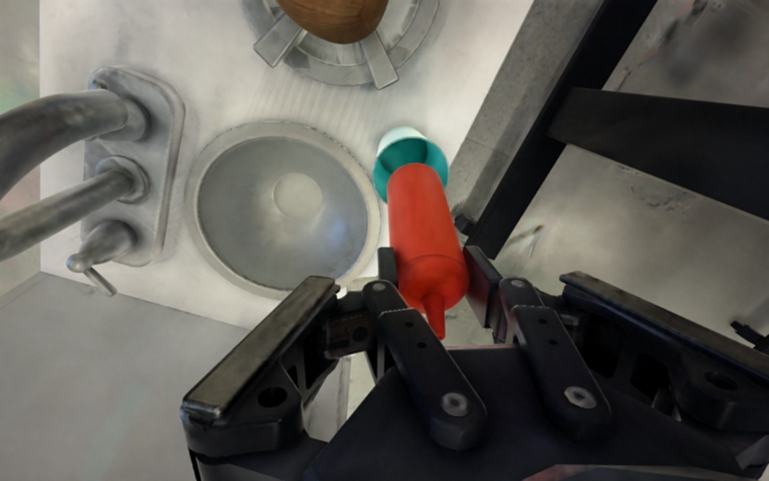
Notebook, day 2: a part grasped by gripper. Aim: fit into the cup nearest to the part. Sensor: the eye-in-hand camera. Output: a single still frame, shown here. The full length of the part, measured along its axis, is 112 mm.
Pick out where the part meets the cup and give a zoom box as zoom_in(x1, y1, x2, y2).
zoom_in(220, 80, 510, 370)
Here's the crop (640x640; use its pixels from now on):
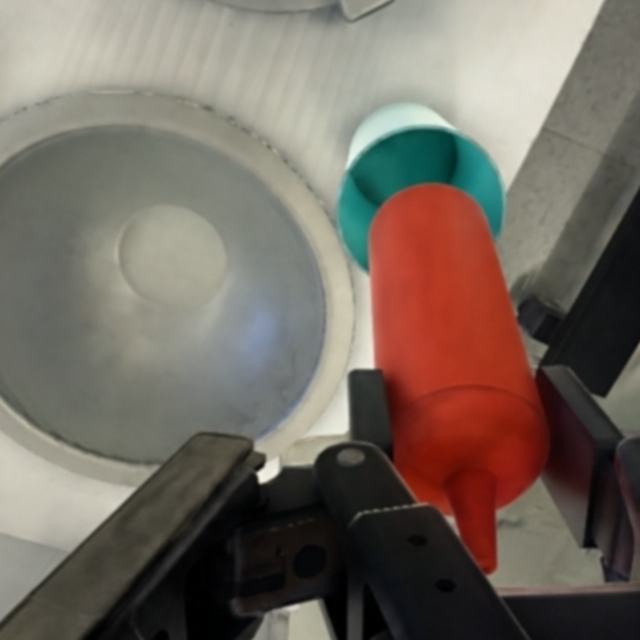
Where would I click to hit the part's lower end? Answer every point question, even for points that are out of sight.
[428, 236]
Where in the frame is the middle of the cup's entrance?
[421, 212]
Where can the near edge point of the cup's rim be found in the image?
[394, 133]
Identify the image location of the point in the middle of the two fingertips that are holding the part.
[454, 407]
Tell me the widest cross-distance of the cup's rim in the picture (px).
166 px
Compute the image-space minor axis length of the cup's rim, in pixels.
157 px
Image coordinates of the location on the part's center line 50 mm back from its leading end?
[446, 346]
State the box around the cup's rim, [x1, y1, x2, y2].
[339, 128, 503, 288]
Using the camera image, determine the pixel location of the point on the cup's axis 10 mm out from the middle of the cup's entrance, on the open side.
[424, 222]
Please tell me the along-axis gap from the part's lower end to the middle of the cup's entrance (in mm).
3 mm
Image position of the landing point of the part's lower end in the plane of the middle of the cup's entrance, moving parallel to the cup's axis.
[426, 232]
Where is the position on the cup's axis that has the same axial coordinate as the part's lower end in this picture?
[422, 215]
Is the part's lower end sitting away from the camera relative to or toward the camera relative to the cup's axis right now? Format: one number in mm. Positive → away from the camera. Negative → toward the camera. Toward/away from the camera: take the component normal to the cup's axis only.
6
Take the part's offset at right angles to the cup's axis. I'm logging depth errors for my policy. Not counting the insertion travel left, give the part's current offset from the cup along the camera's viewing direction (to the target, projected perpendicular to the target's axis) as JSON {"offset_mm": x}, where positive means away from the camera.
{"offset_mm": 6}
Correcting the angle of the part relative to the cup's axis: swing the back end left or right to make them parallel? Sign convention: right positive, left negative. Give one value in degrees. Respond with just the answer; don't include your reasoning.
5
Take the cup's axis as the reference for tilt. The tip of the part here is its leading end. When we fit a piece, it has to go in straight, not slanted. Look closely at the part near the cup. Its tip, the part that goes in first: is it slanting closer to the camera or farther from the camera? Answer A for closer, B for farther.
A
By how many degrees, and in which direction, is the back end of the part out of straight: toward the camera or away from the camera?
12°, away from the camera
